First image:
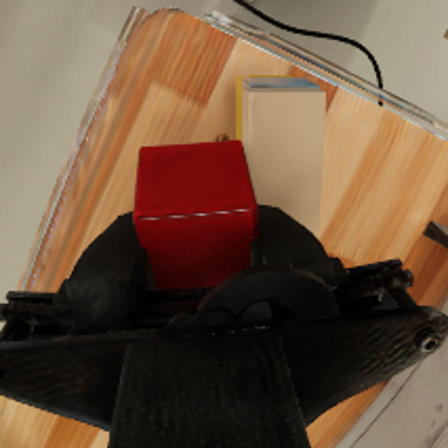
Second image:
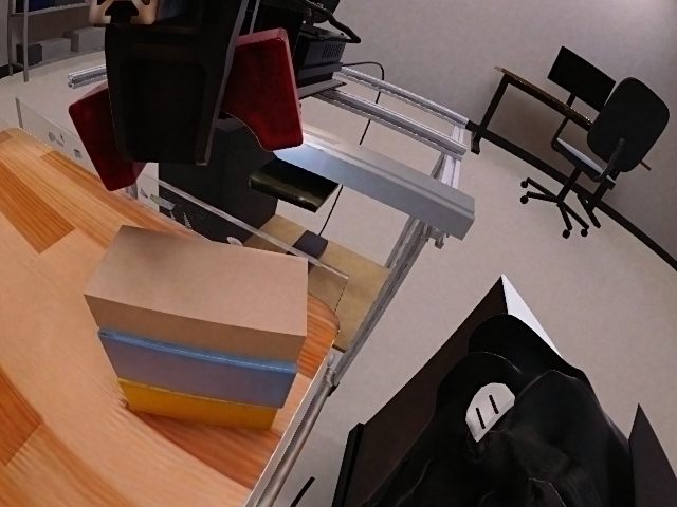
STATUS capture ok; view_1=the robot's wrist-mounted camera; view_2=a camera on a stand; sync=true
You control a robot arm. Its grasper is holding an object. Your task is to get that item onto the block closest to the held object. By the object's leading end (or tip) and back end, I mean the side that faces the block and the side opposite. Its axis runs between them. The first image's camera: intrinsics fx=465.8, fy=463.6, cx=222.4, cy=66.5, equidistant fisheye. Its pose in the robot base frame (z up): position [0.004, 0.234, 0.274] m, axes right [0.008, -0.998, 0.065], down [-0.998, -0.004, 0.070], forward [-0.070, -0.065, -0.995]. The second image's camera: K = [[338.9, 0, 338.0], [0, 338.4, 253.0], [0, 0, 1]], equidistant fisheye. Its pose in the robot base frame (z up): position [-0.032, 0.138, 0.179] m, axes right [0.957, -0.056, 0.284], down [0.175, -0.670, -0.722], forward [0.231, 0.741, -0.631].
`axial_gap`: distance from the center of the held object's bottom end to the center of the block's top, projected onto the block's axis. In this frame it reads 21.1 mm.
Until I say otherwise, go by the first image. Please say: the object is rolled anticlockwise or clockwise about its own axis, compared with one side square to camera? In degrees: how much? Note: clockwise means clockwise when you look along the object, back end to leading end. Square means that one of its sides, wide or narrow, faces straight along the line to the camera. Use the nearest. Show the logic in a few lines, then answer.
Across its leading end, its midline runs from [153, 218] to [244, 210]
Square to the camera, that would run from [153, 217] to [244, 212]
So it's rolled about 2° anticlockwise
Answer: anticlockwise, 2°

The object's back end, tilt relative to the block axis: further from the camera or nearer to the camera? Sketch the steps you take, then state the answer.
Leading end at [198, 215]
20 mm back along its center line: [202, 261]
If it were straight, that would be at [200, 241]
The difference has a component of 22.6 px further from the camera
At about 3.05 px/mm, that's 22.6 / 3.05 = 7.4 mm
Its back end leans asin(7.4 / 20) = 22° that way, so its leading end points nearer to the camera
Answer: further

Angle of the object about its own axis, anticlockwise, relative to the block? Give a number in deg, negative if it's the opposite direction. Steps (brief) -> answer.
Across its leading end, its midline runs from [153, 218] to [244, 210]
Matched to the block, that would run from [152, 215] to [244, 213]
So it's rolled about 5° anticlockwise
Answer: 5
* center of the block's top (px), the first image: [285, 171]
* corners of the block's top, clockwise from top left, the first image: [247, 91], [326, 91], [318, 242], [244, 245]
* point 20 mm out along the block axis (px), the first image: [297, 189]
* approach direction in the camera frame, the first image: [-0.06, -0.07, 1.00]
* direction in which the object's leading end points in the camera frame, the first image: [-0.08, -0.45, 0.89]
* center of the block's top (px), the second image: [200, 274]
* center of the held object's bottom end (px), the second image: [205, 147]
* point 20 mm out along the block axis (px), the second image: [201, 215]
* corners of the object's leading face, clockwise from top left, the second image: [138, 150], [300, 110], [305, 147], [106, 195]
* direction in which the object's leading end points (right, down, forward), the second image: [0.10, 0.72, 0.69]
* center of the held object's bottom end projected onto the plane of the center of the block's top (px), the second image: [201, 202]
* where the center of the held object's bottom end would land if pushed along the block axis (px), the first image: [198, 193]
